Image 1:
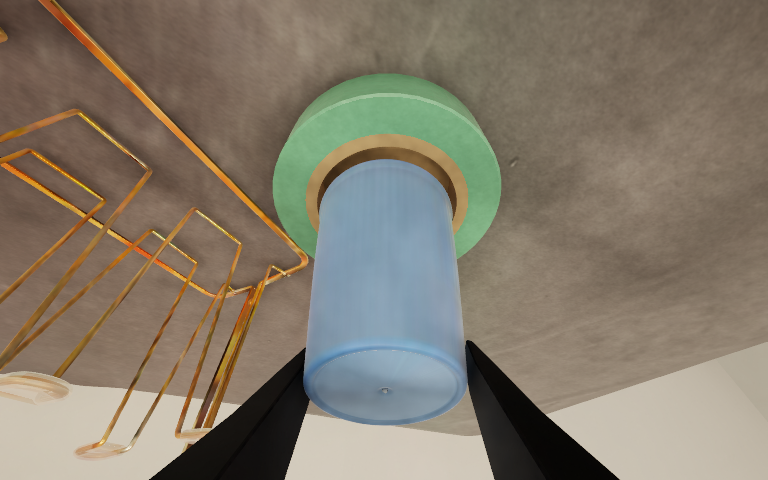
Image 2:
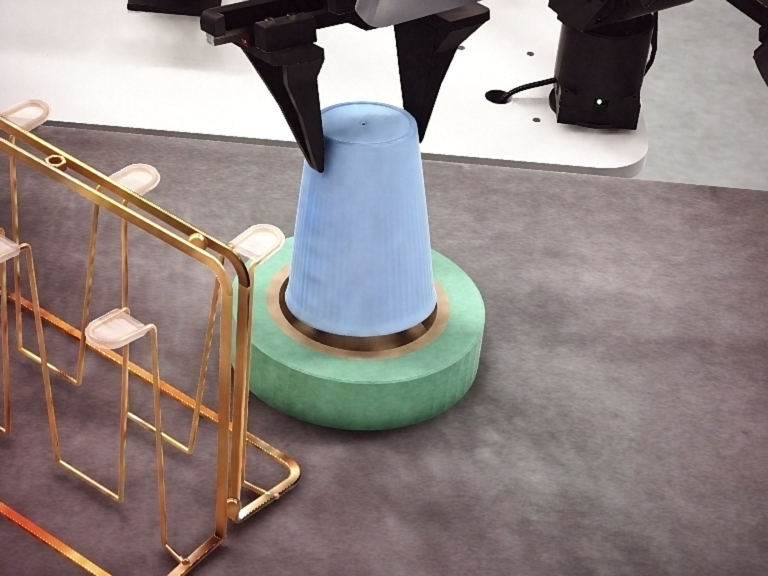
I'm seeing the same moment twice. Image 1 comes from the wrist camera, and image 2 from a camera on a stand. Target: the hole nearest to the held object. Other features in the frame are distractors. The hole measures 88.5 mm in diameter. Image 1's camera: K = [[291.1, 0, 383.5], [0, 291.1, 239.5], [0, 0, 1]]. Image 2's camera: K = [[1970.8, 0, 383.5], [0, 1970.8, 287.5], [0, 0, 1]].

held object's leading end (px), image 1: (385, 222)
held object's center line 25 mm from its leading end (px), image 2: (361, 258)
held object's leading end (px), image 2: (360, 297)
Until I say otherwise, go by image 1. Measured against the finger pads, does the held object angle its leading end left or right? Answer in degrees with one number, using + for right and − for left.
-0.8
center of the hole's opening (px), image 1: (386, 211)
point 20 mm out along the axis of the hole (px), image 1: (387, 232)
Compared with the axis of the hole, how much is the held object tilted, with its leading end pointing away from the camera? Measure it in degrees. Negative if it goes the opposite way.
7.6
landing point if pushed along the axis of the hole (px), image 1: (385, 216)
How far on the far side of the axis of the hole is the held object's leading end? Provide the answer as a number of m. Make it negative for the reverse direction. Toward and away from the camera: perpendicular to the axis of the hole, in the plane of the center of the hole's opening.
0.004
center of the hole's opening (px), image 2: (358, 301)
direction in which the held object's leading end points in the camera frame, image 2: [-0.02, 0.87, 0.50]
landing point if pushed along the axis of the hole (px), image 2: (360, 306)
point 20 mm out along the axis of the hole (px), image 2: (361, 273)
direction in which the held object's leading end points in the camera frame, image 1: [0.01, -0.60, 0.80]
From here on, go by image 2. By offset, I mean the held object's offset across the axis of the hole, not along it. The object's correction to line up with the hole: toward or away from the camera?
Away
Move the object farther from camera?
Yes
